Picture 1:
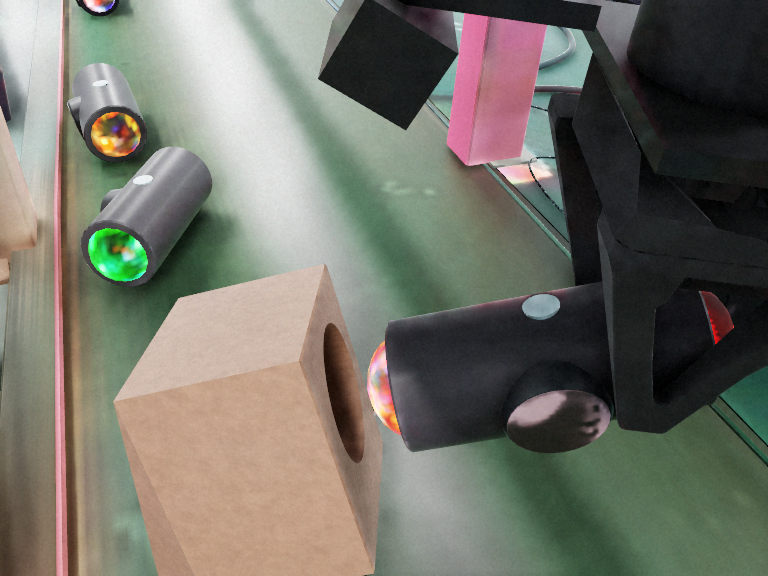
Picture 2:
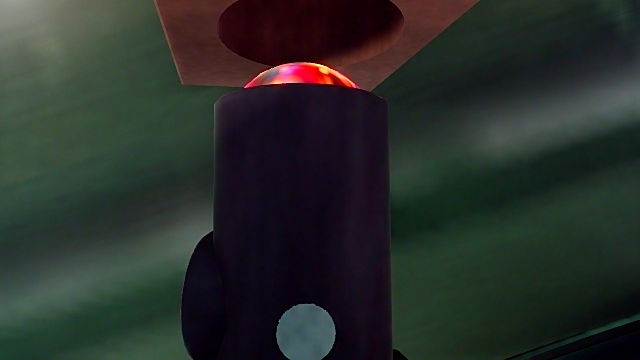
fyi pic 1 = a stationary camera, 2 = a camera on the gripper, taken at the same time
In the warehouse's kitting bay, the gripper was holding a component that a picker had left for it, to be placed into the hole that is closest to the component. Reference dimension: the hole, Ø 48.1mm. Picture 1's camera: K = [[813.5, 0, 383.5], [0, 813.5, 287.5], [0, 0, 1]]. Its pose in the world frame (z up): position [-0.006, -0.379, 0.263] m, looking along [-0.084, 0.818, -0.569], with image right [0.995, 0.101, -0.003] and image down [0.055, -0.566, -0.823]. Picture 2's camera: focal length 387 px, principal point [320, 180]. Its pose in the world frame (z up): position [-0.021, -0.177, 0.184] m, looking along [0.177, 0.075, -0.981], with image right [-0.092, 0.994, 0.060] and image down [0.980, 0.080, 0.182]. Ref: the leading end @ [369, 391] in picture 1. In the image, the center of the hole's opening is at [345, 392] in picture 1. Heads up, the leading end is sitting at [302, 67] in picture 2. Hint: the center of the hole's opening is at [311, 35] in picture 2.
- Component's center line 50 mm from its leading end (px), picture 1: [518, 365]
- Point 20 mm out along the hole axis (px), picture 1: [402, 380]
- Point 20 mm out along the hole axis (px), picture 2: [313, 110]
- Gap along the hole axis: 0.009 m
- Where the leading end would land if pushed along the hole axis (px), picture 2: [301, 35]
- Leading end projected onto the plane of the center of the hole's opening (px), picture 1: [344, 396]
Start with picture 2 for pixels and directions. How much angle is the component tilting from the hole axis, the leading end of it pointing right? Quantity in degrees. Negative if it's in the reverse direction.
1.5
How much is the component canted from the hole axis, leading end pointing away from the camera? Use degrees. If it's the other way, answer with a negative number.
-1.4
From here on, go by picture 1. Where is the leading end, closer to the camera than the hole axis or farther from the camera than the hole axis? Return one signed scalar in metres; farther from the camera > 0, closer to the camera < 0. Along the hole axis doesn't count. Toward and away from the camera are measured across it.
-0.002
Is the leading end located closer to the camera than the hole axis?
Yes
